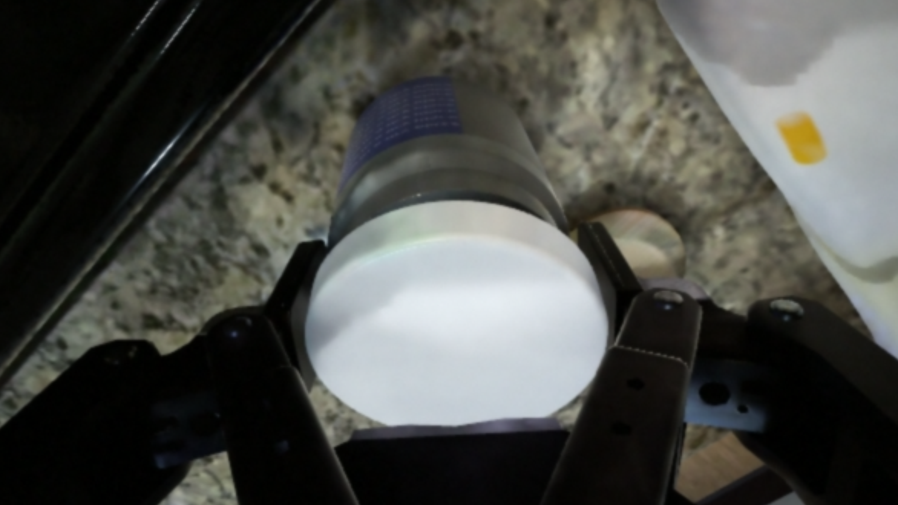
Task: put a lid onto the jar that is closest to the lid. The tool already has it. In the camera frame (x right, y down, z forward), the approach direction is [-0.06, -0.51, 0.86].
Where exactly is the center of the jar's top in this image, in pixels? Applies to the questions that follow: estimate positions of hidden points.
[454, 299]
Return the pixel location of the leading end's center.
[456, 315]
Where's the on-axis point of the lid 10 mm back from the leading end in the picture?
[456, 350]
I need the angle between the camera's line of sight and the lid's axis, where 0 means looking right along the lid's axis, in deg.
47°
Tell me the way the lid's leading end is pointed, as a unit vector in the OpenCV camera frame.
[-0.01, -0.63, 0.78]
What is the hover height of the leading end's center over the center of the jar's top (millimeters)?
5.6 mm
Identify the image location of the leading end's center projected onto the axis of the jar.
[455, 314]
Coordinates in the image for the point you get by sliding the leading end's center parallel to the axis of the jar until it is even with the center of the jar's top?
[454, 300]
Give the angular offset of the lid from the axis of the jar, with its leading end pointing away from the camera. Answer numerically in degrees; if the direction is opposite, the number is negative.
-8
